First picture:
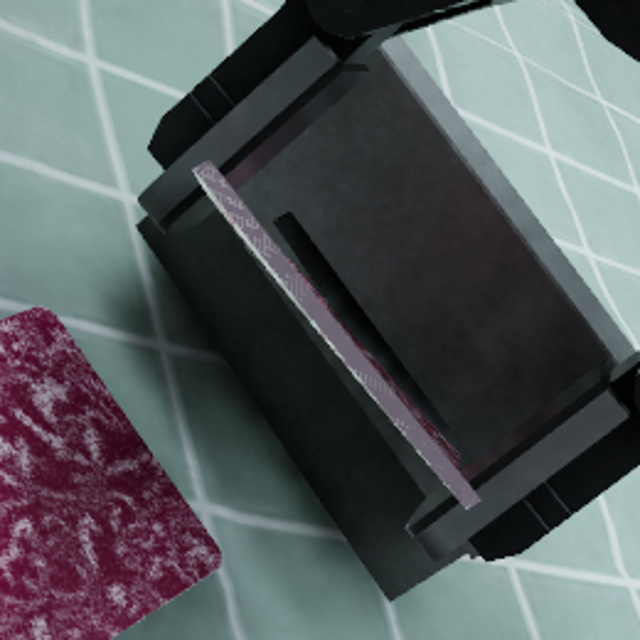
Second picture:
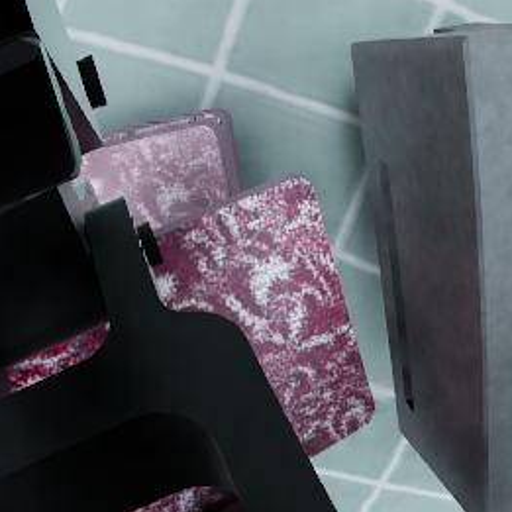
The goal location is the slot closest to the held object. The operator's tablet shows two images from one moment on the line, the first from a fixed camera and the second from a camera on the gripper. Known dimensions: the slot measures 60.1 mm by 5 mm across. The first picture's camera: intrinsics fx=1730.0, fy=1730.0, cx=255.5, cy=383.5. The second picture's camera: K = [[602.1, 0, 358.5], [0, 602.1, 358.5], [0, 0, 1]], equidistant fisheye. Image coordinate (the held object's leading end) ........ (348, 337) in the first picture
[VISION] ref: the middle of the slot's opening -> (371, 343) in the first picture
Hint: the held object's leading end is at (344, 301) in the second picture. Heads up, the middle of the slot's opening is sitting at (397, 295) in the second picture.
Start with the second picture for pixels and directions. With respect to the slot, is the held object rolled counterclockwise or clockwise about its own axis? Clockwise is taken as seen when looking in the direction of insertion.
Counterclockwise
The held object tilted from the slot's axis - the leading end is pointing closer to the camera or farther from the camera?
Farther
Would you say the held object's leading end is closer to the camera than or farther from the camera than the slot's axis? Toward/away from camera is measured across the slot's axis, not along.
Closer
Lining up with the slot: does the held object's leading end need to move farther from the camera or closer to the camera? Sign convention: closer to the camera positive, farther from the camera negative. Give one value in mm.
-1
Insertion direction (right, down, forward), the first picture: [0.32, -0.11, 0.94]
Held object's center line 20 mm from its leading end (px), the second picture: (263, 345)
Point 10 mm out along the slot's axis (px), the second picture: (355, 308)
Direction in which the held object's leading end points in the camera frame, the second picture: [0.78, -0.46, 0.42]
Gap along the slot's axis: 12 mm
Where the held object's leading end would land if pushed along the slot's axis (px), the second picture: (397, 286)
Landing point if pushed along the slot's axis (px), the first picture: (366, 332)
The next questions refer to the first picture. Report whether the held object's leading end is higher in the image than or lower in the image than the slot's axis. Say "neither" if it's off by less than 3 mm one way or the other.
neither
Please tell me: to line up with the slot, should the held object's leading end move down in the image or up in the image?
Down
